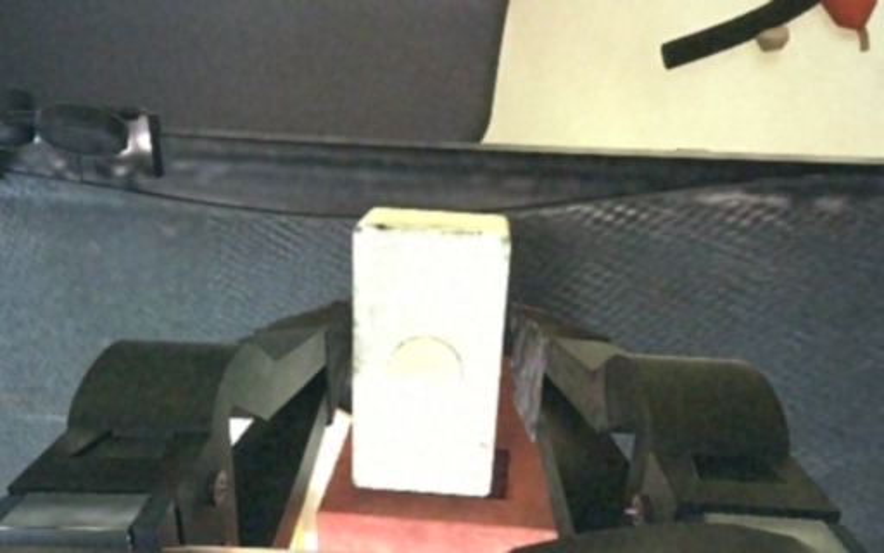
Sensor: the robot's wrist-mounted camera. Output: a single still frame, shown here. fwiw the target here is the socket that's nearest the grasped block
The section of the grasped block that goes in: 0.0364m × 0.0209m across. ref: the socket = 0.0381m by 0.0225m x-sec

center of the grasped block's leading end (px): (424, 468)
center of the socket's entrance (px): (445, 468)
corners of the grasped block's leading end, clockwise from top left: (368, 443), (489, 451), (489, 498), (352, 487)
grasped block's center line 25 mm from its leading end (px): (426, 387)
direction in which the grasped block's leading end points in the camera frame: [-0.03, 0.95, 0.30]
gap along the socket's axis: 3.4 mm
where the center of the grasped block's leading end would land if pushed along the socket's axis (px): (424, 479)
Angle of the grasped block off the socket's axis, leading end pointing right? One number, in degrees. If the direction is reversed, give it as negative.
0.4
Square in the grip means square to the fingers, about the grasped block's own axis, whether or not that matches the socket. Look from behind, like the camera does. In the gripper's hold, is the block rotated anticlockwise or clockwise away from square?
It's rotated clockwise by 4.5 degrees.
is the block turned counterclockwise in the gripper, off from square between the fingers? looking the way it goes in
no
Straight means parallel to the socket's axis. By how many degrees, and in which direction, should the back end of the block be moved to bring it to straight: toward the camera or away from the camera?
2.0°, toward the camera
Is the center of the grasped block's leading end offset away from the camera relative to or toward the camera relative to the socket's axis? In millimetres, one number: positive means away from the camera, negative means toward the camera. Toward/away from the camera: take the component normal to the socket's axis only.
-4.9
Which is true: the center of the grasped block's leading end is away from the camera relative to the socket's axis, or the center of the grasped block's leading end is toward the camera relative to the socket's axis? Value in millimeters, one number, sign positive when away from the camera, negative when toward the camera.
-4.9
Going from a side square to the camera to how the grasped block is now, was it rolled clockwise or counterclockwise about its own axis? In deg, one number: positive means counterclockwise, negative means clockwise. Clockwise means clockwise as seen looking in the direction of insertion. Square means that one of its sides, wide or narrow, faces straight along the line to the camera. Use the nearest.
-5.0
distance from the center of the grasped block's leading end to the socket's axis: 7.5 mm
